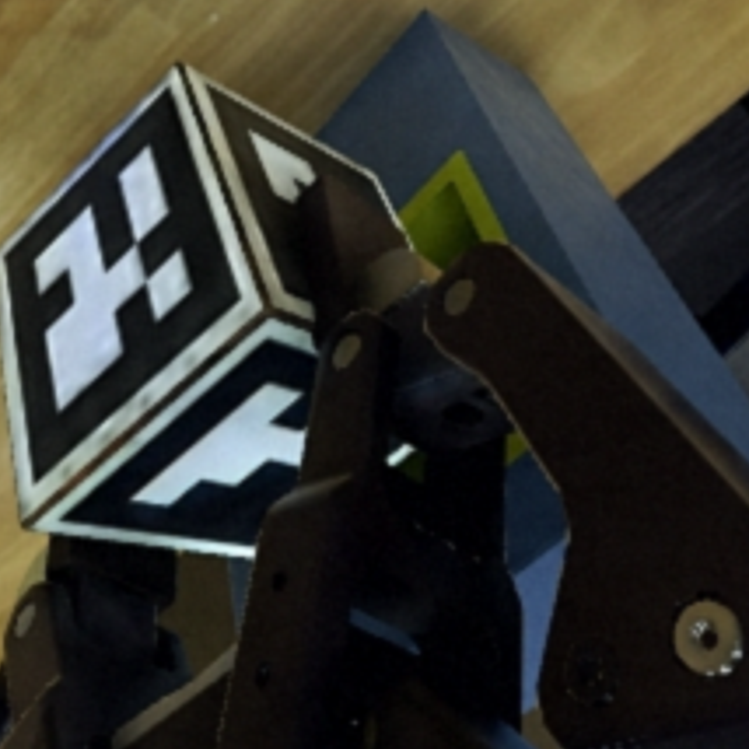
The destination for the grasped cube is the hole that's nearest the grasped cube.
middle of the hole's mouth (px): (401, 363)
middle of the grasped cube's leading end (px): (326, 357)
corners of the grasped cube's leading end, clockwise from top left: (201, 330), (375, 172), (492, 394), (271, 563)
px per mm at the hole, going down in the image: 4.9
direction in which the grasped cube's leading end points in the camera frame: [0.64, 0.37, 0.67]
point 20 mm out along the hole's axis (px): (328, 335)
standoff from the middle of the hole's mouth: 16.0 mm
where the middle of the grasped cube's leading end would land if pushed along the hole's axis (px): (384, 379)
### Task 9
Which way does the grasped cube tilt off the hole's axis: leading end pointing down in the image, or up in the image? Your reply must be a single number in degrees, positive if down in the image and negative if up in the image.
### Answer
0
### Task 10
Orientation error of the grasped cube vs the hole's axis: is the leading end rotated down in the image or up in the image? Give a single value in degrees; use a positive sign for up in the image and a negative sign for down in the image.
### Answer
0
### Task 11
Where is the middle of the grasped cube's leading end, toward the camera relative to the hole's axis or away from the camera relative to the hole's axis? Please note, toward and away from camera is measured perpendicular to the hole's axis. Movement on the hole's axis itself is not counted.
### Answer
away
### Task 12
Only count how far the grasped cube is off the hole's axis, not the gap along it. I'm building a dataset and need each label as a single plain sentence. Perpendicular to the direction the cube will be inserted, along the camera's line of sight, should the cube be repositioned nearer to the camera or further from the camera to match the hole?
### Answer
It should be repositioned nearer to the camera.
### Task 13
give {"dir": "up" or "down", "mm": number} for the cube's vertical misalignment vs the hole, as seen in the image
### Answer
{"dir": "down", "mm": 4.3}
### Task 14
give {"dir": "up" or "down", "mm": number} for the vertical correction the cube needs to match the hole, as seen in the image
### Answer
{"dir": "up", "mm": 4.3}
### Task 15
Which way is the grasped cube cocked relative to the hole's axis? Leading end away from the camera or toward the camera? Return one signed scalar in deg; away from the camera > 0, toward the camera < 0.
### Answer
12
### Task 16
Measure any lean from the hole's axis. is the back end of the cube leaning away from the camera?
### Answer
no
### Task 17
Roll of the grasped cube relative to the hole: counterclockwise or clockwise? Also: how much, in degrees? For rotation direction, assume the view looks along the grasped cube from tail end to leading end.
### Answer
0 degrees
